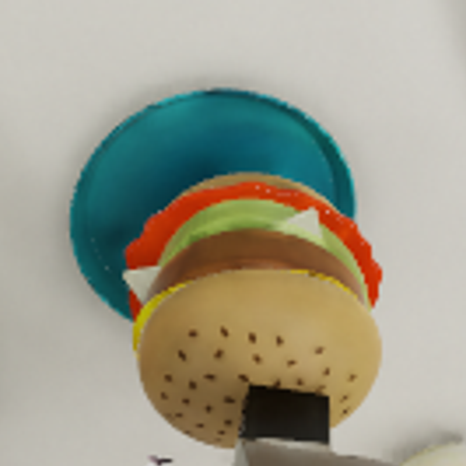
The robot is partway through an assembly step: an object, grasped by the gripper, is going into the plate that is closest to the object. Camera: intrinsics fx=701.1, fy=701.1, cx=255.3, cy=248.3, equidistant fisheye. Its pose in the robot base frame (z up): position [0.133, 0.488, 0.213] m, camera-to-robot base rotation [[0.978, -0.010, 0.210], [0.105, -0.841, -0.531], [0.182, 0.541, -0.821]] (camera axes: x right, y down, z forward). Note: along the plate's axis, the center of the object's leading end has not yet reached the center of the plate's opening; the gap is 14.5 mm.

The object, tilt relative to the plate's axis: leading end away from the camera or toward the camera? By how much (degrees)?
Toward, 2°

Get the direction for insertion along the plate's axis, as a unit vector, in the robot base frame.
[0.00, 0.00, -1.00]

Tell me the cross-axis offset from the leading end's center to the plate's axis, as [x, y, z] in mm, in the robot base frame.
[-10.0, 4.3, 0.0]

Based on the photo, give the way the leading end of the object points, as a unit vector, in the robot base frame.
[0.14, 0.09, -0.99]

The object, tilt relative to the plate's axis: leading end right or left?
Right

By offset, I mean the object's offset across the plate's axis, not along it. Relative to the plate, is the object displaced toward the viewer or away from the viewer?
Away from the viewer

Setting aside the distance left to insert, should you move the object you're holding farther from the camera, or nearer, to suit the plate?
Nearer

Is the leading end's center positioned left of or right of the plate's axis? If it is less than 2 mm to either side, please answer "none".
Right

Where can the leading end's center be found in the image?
(251, 261)

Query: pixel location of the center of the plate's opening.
(216, 227)

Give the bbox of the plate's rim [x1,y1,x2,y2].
[75, 94, 352, 335]

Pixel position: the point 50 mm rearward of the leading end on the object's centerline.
(255, 375)

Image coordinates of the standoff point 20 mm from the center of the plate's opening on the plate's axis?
(224, 260)

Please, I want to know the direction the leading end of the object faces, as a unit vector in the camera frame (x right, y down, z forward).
[-0.03, -0.61, 0.79]

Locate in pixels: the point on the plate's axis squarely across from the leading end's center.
(222, 250)

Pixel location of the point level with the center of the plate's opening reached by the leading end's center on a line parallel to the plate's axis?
(243, 237)

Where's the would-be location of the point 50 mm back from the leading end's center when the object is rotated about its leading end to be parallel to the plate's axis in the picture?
(283, 363)
